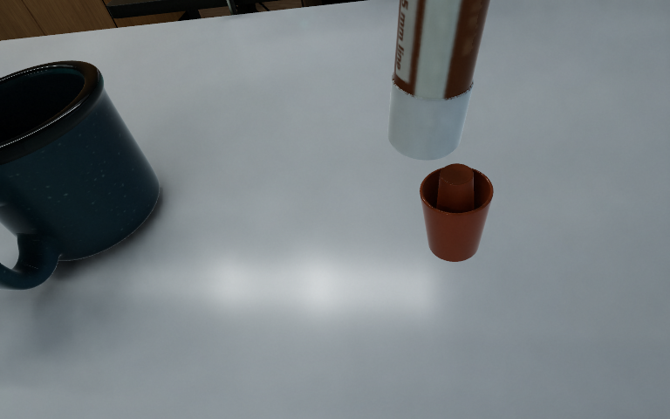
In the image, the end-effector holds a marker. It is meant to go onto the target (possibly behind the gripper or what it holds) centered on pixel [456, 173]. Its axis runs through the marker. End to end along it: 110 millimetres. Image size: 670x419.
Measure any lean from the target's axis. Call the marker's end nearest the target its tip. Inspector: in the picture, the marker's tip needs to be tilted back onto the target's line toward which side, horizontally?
Right

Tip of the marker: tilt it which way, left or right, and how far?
8° to the right

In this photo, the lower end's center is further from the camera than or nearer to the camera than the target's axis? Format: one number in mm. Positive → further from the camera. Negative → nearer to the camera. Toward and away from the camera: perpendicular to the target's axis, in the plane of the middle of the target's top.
2

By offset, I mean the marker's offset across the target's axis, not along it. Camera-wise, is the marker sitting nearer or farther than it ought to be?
farther

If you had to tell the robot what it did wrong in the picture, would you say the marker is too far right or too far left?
I'd say it's too far left.

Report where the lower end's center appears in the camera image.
(423, 138)

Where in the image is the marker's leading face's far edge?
(424, 118)

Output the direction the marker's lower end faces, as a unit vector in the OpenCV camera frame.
[0.03, 0.68, 0.73]

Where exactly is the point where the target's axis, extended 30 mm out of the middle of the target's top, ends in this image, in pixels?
(461, 66)

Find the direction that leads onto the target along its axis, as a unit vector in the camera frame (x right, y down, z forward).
[0.17, 0.68, 0.71]

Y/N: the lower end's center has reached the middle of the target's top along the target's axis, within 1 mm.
No

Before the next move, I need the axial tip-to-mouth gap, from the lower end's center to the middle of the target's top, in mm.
10

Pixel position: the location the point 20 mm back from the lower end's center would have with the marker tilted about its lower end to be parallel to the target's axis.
(420, 64)

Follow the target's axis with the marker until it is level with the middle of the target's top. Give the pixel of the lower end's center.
(424, 168)

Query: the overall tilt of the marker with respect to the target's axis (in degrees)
8
